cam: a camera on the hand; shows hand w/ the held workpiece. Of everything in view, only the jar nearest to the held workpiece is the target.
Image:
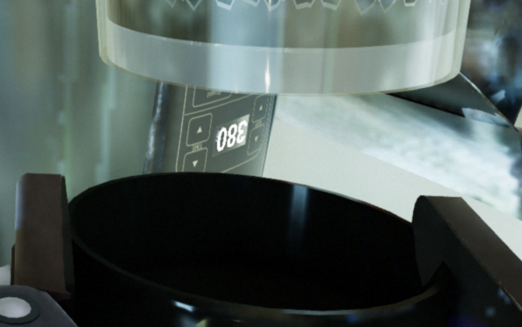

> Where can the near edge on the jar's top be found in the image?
[274, 96]
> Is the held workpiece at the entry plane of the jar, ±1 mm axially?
No
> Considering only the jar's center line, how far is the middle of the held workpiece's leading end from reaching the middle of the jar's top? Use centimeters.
2.5 cm
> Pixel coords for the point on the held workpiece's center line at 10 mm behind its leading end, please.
[244, 297]
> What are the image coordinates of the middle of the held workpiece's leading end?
[251, 231]
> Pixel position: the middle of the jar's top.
[273, 56]
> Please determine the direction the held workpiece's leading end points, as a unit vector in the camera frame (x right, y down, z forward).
[0.06, -0.98, -0.17]
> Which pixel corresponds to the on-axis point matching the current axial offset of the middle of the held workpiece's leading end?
[268, 230]
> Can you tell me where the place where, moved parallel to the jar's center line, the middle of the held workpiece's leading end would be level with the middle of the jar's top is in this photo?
[256, 56]
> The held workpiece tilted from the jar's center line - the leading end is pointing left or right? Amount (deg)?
4° right
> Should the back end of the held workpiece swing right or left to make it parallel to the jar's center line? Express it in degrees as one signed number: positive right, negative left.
4
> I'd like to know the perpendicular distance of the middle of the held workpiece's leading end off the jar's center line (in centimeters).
0.3
